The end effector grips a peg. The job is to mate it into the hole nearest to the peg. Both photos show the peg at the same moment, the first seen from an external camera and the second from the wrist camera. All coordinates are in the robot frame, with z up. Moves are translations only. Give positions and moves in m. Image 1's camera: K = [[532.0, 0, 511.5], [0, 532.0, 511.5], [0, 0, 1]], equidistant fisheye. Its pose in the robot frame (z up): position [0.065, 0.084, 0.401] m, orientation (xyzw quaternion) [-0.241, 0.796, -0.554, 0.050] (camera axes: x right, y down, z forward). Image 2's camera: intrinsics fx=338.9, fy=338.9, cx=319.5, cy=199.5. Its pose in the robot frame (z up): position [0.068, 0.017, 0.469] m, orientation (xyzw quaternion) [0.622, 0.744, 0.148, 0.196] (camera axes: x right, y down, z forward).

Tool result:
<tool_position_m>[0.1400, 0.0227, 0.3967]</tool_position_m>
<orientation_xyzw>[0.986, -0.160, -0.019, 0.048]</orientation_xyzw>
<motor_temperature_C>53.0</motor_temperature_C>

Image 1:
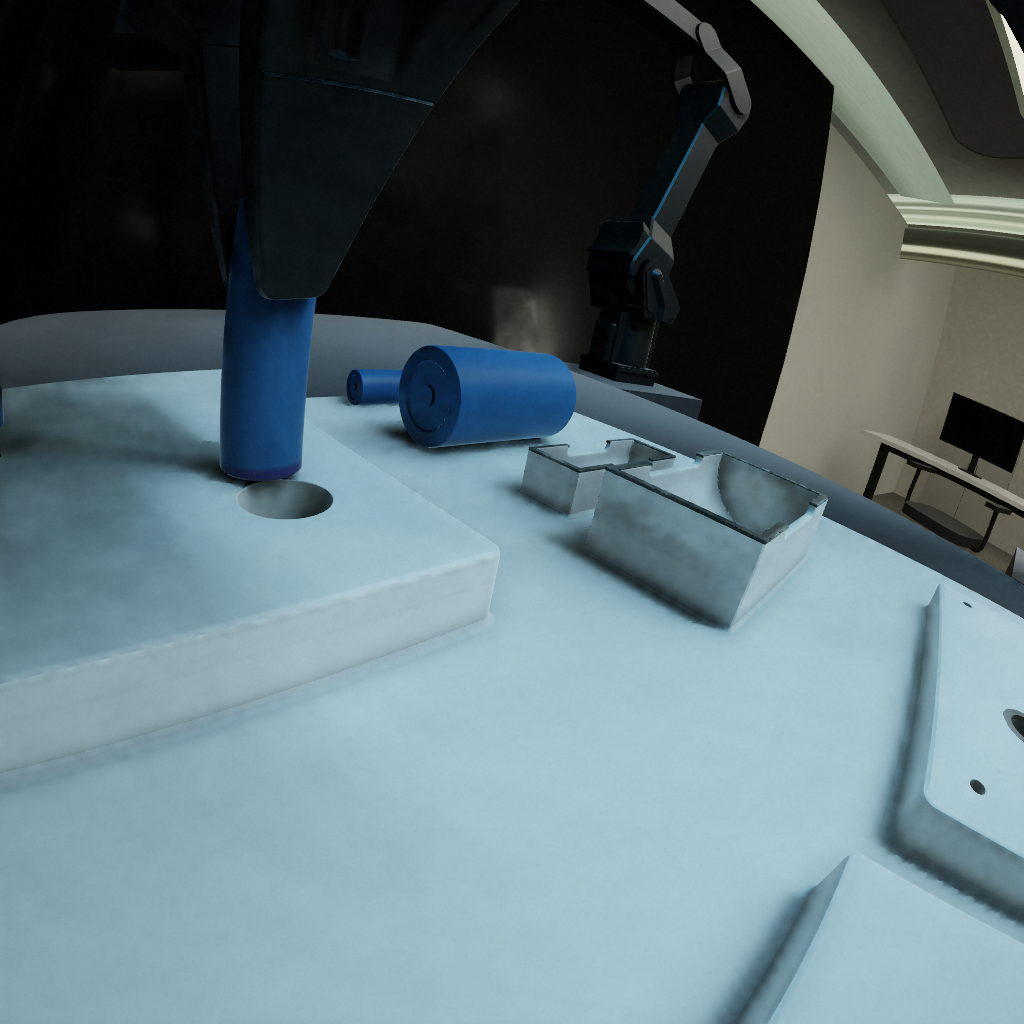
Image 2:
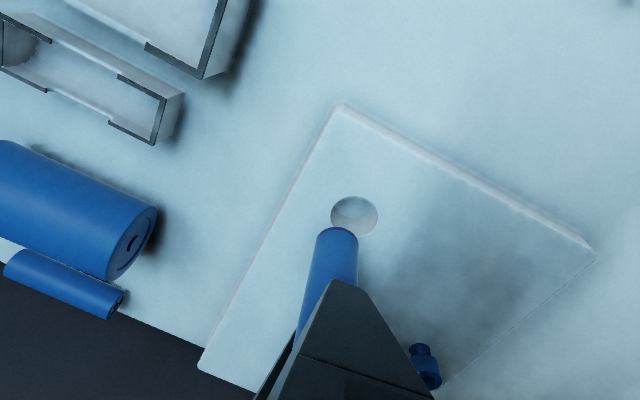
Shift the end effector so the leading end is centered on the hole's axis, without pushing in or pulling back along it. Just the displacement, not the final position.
[-0.0120, 0.0040, 0.0000]
